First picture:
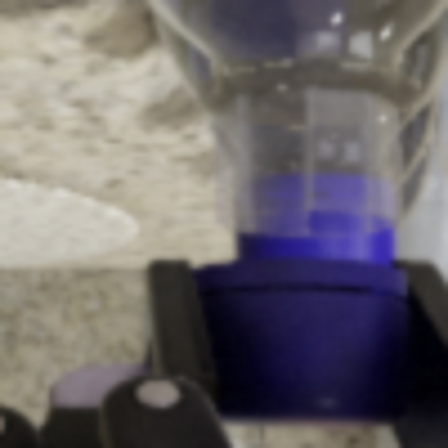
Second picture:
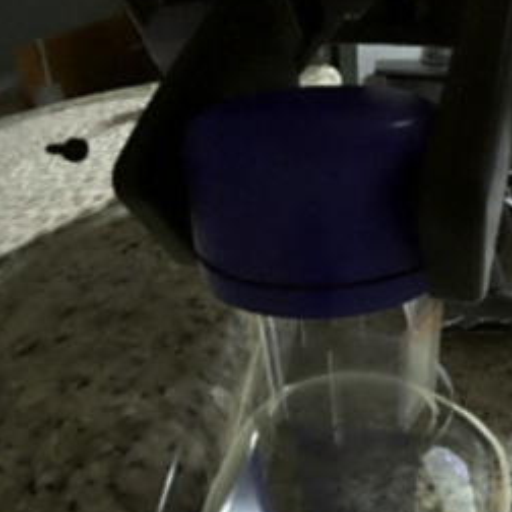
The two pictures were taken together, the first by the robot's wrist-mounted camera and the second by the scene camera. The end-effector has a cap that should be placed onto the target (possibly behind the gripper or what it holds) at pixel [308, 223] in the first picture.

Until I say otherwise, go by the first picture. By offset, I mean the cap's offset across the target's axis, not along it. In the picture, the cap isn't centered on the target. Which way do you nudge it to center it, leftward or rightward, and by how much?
Rightward, 2.2 mm
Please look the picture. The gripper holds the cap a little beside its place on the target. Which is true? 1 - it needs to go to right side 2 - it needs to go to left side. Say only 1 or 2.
1
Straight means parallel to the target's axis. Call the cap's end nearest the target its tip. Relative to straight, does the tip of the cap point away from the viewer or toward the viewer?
away
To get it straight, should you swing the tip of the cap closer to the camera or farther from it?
closer
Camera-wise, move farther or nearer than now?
Nearer
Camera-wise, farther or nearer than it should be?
Farther
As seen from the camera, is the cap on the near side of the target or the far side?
far
